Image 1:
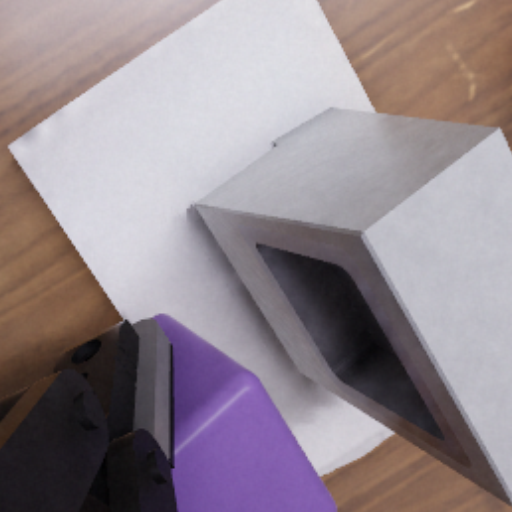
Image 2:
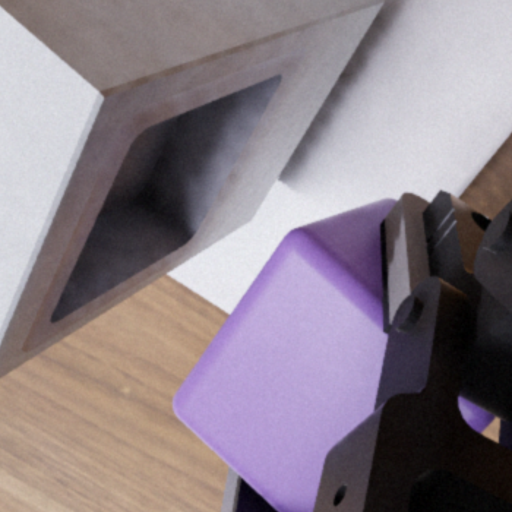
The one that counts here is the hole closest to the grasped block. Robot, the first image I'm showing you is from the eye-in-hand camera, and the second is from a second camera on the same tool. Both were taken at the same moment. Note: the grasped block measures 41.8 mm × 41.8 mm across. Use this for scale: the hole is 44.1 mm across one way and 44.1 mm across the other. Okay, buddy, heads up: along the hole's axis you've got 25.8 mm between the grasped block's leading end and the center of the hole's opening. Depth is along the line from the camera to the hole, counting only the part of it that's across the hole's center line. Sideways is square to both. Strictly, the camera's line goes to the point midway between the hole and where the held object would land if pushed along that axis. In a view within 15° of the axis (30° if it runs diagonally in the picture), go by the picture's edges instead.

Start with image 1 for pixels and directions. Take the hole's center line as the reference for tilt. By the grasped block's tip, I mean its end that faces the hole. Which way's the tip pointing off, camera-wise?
Away from the camera.
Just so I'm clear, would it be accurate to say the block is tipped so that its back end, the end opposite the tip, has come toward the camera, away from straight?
Yes
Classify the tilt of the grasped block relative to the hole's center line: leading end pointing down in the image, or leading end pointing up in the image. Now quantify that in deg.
Up, 3°
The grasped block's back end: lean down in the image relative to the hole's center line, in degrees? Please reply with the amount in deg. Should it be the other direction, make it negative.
3
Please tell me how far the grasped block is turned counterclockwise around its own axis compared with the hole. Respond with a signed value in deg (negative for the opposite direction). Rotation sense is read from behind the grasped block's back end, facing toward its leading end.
-10
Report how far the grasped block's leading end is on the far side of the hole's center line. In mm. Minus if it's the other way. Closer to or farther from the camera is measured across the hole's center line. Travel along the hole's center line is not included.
0.3
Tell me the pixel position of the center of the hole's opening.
[340, 332]
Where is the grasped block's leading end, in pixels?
[248, 402]
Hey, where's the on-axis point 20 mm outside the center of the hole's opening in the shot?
[270, 388]
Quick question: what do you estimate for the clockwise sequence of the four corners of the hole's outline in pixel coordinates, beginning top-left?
[252, 241], [345, 266], [449, 445], [336, 378]
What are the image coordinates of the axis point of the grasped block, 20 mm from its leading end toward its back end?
[176, 466]
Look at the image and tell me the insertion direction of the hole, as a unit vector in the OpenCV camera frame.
[0.80, -0.57, 0.20]
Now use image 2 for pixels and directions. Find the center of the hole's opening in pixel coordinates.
[169, 196]
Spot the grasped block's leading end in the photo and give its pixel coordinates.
[281, 293]
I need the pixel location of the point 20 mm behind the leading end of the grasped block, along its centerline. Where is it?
[364, 369]
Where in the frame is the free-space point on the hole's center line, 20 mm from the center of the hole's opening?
[255, 271]
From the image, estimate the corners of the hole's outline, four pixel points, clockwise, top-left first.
[136, 132], [287, 71], [191, 240], [45, 328]
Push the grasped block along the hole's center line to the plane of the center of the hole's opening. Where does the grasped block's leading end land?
[170, 197]
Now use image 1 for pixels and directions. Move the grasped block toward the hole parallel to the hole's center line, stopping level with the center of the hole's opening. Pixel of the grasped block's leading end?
[338, 330]
